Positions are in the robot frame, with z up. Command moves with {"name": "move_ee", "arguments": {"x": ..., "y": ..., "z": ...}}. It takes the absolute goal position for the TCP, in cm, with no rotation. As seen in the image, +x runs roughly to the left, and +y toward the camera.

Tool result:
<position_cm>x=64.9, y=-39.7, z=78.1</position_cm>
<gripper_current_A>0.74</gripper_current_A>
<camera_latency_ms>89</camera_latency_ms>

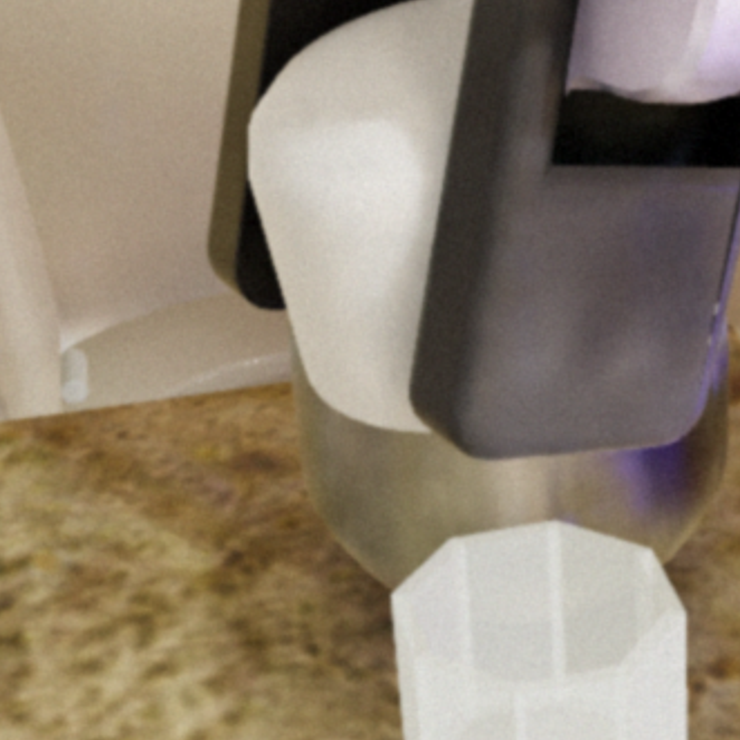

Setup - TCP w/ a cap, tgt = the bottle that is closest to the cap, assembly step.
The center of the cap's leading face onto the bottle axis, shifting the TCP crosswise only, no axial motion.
{"name": "move_ee", "arguments": {"x": 64.6, "y": -39.0, "z": 78.1}}
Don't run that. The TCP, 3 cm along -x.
{"name": "move_ee", "arguments": {"x": 61.9, "y": -39.7, "z": 78.1}}
